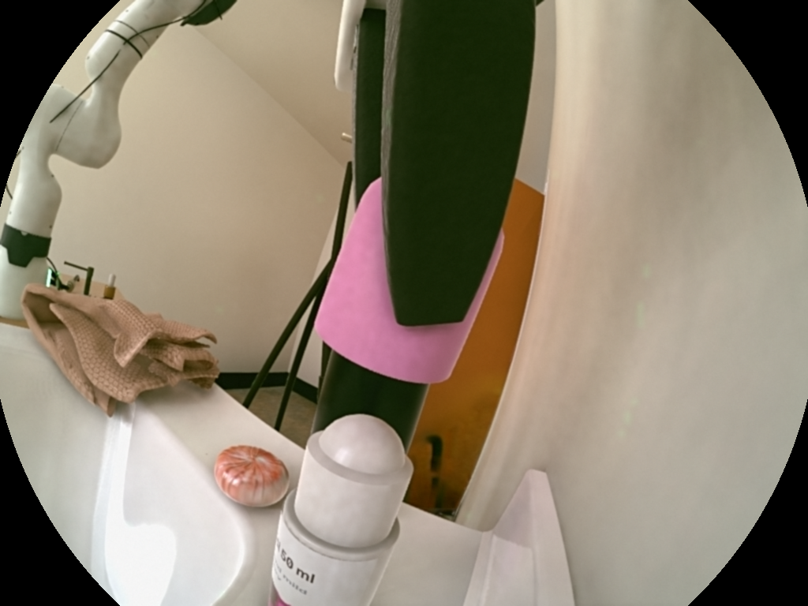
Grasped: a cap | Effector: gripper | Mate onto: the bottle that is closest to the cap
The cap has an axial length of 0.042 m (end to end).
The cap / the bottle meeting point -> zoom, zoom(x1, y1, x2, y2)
zoom(260, 270, 510, 520)
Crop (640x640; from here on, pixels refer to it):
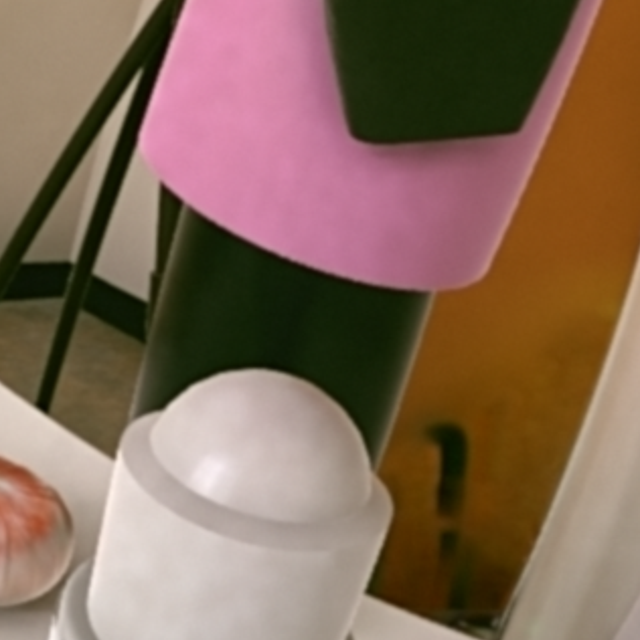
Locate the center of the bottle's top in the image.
[284, 381]
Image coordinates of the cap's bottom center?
[316, 193]
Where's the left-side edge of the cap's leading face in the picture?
[148, 125]
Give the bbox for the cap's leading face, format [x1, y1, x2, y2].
[138, 117, 486, 291]
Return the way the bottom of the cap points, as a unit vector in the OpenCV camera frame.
[-0.37, 0.92, 0.14]
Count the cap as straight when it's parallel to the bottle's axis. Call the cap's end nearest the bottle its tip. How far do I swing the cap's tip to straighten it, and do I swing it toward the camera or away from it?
12.4°, toward the camera
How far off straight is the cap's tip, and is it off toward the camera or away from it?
12.4°, away from the camera
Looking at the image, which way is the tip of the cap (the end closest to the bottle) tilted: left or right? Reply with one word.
left
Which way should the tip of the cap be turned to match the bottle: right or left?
Right
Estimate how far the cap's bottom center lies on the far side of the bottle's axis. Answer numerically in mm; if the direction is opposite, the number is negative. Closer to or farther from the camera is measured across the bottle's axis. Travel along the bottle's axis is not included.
-1.4
